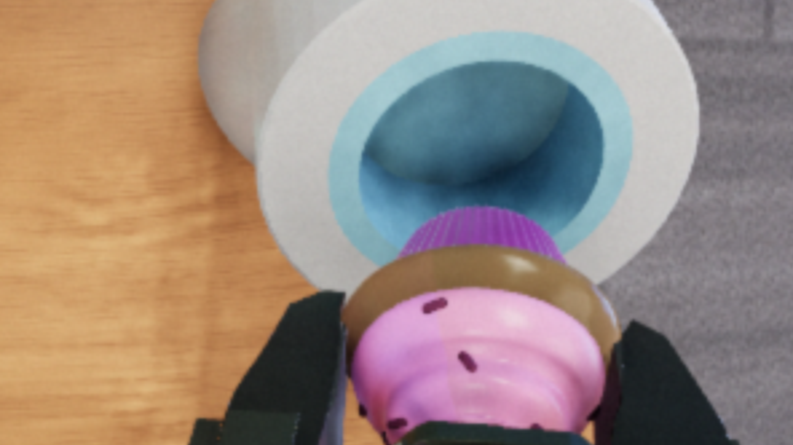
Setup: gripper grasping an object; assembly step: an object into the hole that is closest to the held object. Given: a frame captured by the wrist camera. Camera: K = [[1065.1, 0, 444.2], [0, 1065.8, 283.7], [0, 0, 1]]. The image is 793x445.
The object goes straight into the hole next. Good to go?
No. Tilt the object's back end 12 deg to the right, pivoting on its leading end. Move the object 5.5 mm to the right and 3.1 mm nearer to the camera. Then slide it straight in.
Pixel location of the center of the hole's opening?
(482, 171)
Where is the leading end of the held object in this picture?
(481, 260)
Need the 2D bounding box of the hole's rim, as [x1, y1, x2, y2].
[358, 60, 604, 264]
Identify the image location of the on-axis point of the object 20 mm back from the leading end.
(479, 336)
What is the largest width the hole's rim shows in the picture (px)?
251
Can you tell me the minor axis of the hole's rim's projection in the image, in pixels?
197
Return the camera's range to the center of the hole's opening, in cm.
22.7 cm
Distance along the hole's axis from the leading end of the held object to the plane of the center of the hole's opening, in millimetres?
23.0 mm
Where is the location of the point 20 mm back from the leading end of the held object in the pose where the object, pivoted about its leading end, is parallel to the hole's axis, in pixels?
(501, 330)
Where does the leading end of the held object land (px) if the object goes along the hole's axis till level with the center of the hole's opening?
(461, 189)
